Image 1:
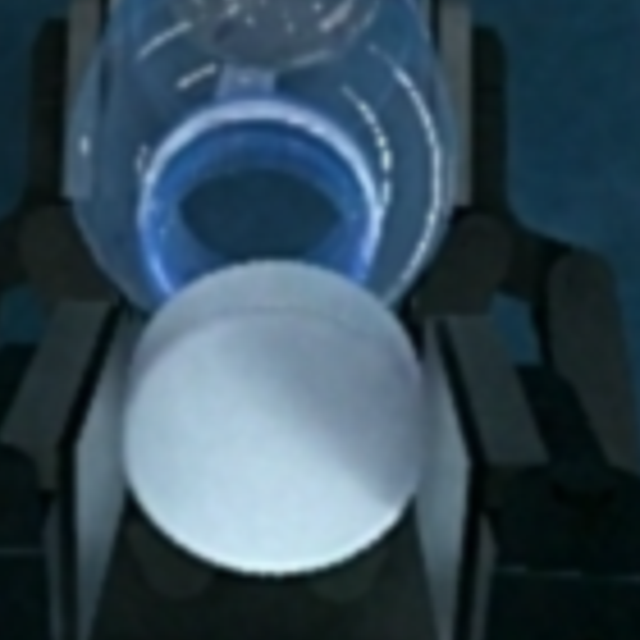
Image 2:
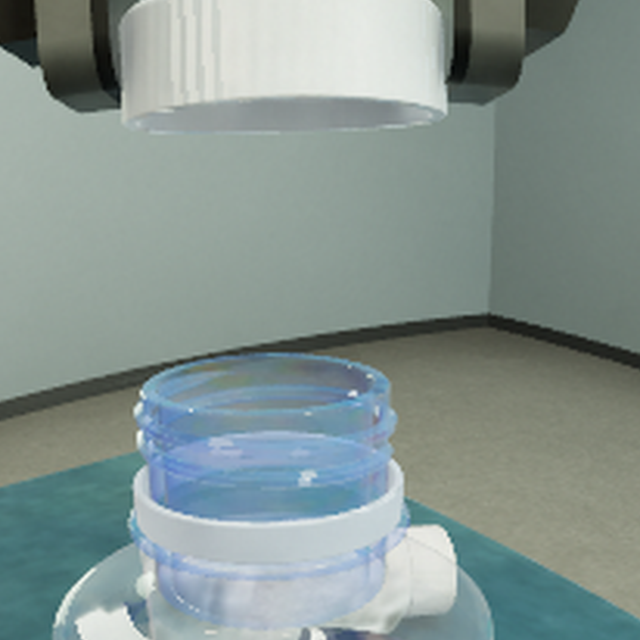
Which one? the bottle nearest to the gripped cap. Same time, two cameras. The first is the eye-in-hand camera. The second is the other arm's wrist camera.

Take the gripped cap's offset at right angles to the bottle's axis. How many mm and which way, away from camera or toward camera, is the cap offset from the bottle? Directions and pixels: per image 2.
3.1 mm toward the camera.

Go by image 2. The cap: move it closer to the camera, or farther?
Farther

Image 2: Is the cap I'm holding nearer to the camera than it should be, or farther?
It's nearer than it should be.

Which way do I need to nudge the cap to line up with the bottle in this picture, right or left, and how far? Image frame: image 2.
Left, 2.9 mm

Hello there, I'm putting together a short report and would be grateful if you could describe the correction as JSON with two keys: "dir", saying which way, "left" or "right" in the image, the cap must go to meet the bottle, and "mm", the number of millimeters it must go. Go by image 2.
{"dir": "left", "mm": 2.9}

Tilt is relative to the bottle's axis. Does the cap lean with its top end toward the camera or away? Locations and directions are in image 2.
away
